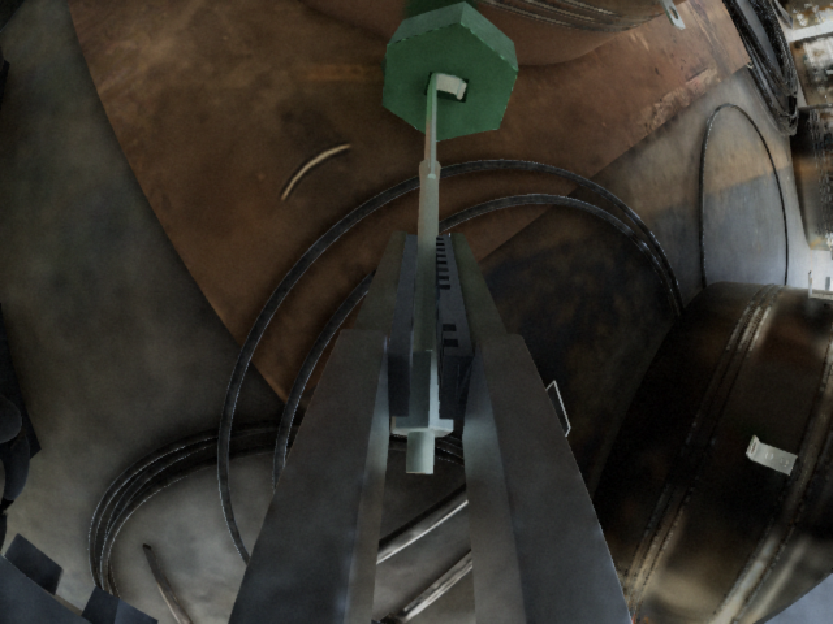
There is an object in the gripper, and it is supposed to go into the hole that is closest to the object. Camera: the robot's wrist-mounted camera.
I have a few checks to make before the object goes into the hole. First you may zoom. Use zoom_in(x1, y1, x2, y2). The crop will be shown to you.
zoom_in(380, 0, 520, 140)
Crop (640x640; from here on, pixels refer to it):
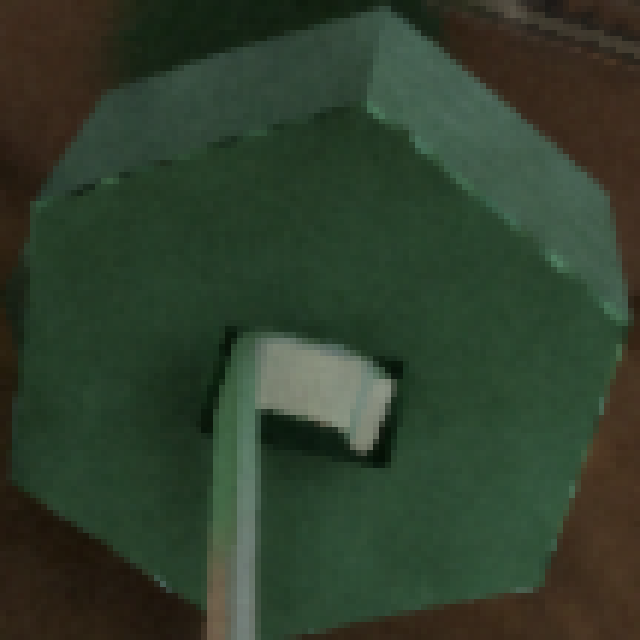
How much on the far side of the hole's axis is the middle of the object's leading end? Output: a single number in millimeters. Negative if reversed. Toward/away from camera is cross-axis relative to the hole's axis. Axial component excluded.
-3.5
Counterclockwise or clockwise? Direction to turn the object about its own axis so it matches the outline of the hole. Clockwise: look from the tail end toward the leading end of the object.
counterclockwise
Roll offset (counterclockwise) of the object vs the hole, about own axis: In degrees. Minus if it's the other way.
-5
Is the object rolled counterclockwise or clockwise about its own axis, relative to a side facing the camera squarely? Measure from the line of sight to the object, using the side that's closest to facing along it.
clockwise
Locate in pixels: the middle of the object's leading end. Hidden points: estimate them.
(302, 373)
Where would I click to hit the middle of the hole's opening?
(303, 398)
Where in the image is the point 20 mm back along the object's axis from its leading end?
(307, 471)
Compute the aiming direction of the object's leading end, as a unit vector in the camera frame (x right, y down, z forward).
[0.04, -0.88, 0.47]
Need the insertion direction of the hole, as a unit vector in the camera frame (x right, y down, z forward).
[0.15, -0.87, 0.46]
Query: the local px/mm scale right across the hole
10.3
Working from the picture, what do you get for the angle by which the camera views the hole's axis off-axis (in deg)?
27
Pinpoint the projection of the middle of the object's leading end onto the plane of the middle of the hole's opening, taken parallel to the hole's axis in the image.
(303, 367)
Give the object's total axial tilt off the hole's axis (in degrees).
6
